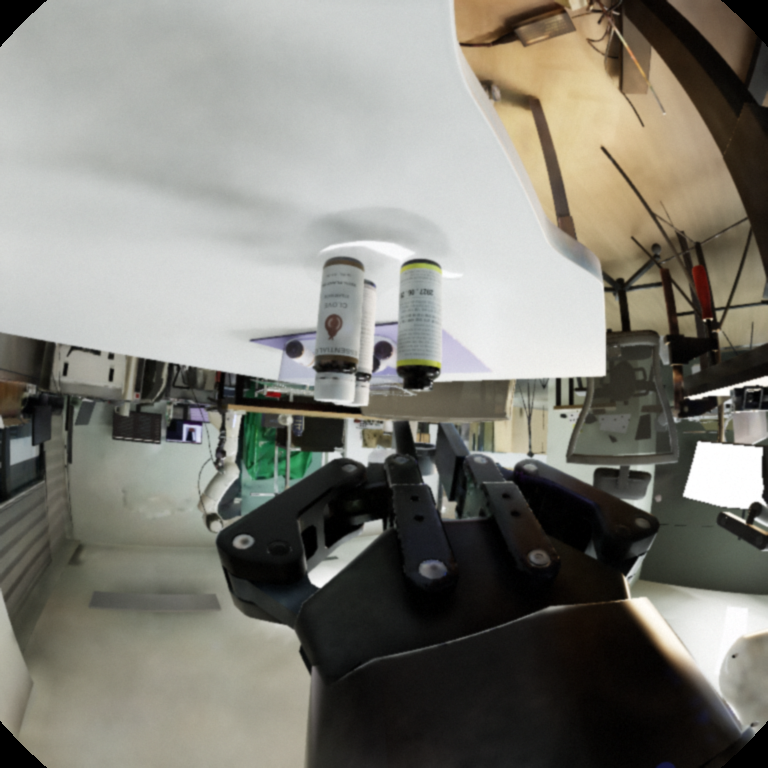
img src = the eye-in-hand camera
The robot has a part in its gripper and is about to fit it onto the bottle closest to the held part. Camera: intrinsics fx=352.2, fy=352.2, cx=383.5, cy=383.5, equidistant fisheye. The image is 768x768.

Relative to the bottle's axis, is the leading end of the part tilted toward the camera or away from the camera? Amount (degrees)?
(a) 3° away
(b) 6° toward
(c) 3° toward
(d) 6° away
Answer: b
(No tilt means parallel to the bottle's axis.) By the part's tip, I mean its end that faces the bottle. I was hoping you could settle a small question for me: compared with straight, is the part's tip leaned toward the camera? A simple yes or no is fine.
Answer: Yes
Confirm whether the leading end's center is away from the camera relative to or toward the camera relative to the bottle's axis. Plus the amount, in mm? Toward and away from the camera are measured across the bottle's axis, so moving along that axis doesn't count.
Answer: Can't tell exactly from this view: somewhere between 20.0 mm toward and 2.0 mm away. I'd look again from closer, or from another side.
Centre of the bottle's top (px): (417, 389)
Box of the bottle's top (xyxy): [402, 388, 433, 391]
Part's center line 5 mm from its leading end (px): (418, 454)
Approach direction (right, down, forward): [0.05, -0.99, 0.11]
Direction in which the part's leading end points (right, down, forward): [0.05, -1.00, 0.00]
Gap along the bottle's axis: 28.7 mm
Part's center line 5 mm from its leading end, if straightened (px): (418, 455)
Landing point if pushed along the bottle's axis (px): (421, 389)
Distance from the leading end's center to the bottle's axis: 2.5 mm
